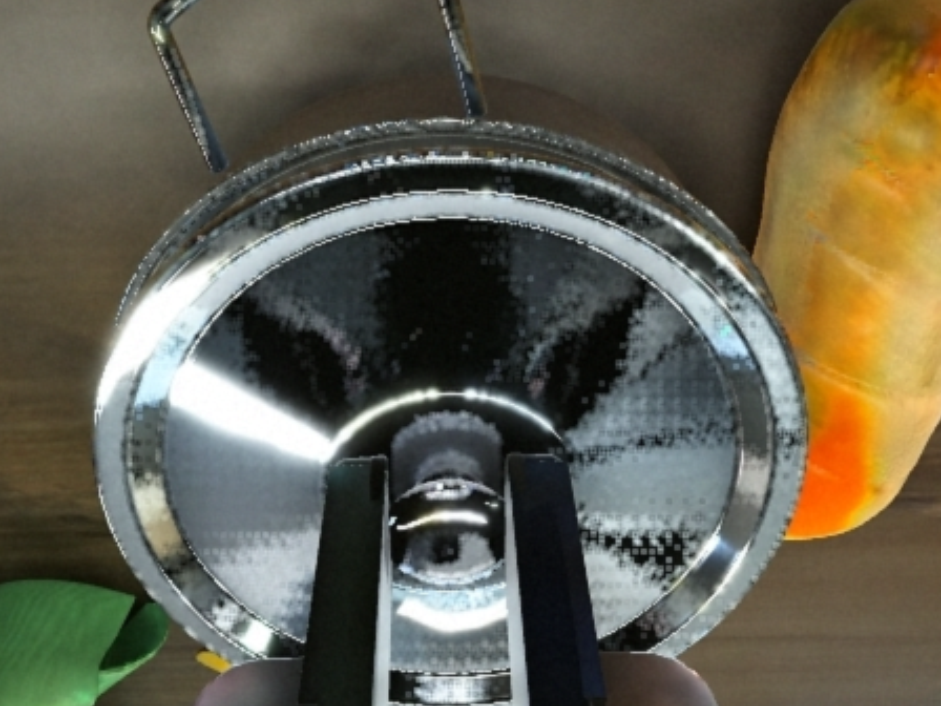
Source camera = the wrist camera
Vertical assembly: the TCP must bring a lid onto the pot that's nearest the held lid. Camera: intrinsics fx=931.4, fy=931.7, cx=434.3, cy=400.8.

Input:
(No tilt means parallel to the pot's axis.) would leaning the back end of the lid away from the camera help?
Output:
yes
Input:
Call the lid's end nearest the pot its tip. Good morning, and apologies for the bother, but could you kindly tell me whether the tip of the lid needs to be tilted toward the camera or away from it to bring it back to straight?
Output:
Toward
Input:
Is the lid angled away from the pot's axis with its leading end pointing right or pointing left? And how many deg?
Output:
Left, 1°
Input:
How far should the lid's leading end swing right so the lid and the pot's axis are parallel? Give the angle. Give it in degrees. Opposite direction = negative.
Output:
1
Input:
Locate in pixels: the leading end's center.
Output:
(448, 482)
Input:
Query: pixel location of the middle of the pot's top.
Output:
(446, 431)
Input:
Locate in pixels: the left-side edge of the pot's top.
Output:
(115, 424)
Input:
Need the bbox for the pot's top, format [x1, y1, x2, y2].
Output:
[109, 116, 791, 624]
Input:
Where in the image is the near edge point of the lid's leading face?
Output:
(453, 195)
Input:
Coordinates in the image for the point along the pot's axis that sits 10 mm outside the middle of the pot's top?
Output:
(445, 479)
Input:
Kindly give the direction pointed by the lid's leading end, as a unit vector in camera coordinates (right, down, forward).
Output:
[0.00, -0.55, 0.83]
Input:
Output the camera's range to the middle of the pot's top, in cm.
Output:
14.1 cm
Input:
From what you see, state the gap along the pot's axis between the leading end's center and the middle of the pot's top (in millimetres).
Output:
10.3 mm
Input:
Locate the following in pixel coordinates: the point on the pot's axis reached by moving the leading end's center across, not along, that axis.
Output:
(445, 481)
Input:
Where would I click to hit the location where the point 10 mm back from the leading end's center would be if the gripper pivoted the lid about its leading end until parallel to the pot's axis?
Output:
(447, 536)
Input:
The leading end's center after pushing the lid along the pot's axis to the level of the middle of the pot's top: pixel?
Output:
(449, 432)
